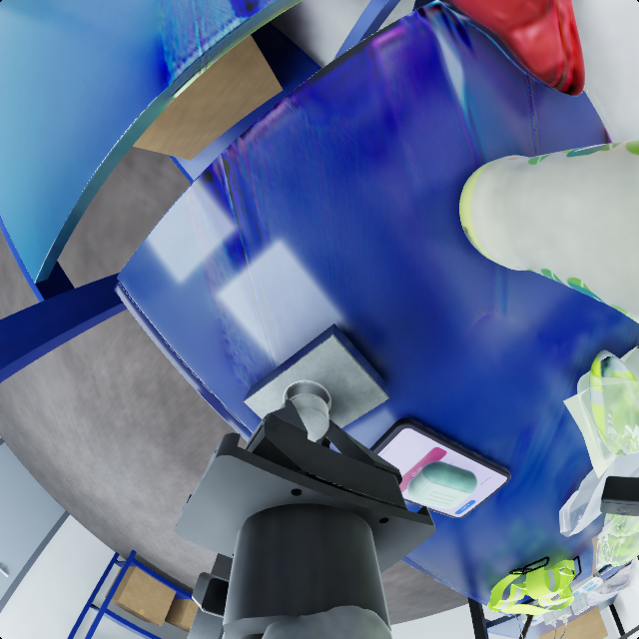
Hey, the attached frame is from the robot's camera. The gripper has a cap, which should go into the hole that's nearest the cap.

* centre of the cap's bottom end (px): (306, 411)
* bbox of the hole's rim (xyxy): [284, 381, 329, 419]
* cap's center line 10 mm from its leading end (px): (305, 420)
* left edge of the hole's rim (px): (284, 396)
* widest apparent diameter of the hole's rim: 46 px
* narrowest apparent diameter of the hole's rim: 37 px
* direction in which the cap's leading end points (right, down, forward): [-0.03, -0.32, 0.95]
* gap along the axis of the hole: 3.0 mm
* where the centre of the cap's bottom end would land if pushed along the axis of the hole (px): (306, 409)
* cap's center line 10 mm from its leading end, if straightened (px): (304, 420)
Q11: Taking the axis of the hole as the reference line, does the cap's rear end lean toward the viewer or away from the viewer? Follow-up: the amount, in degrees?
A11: 2 degrees toward
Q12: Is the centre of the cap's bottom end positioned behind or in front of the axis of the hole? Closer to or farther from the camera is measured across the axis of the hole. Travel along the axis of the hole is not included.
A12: behind
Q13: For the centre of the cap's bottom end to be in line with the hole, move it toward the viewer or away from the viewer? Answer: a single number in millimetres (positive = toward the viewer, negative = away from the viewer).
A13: +6.9
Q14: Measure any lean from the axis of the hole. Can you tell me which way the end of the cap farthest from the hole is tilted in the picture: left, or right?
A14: Right
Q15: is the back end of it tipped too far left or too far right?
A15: right
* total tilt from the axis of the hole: 7 degrees
